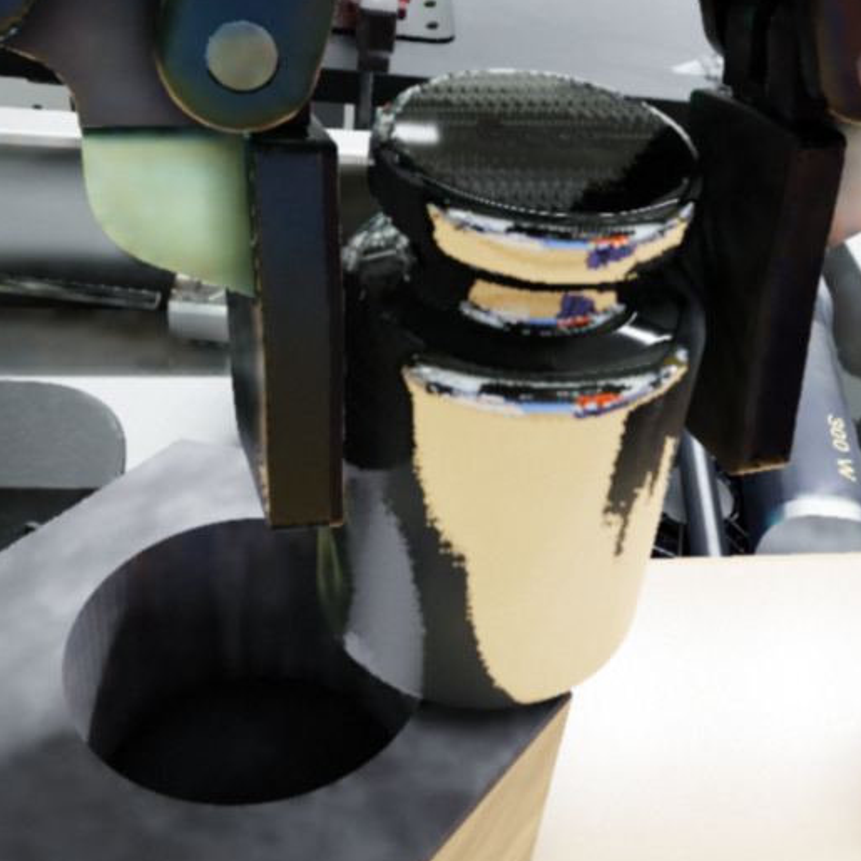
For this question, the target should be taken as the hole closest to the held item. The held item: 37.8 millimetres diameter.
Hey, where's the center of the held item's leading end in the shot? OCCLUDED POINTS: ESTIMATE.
[479, 582]
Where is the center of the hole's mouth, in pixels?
[254, 646]
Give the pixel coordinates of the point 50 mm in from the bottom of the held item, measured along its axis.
[532, 225]
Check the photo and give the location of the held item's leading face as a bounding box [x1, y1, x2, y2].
[317, 474, 634, 714]
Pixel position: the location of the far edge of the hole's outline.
[277, 518]
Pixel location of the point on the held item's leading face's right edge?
[635, 589]
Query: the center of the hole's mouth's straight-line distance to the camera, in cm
14.8 cm
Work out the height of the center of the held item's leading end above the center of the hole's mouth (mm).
0.6 mm
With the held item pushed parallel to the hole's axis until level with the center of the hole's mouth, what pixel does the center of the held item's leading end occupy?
[479, 585]
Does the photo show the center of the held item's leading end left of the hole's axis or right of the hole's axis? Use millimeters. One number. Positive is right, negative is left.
24.5
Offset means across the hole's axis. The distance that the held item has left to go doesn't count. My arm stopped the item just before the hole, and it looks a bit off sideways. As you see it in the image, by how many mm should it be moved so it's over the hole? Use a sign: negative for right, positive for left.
+24.5 mm
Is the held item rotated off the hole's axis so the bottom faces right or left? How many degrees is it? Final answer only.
right, 1 degree
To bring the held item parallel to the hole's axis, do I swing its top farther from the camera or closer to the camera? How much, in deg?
closer, 1 degree
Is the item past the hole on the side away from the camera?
Yes
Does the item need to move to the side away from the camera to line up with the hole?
No
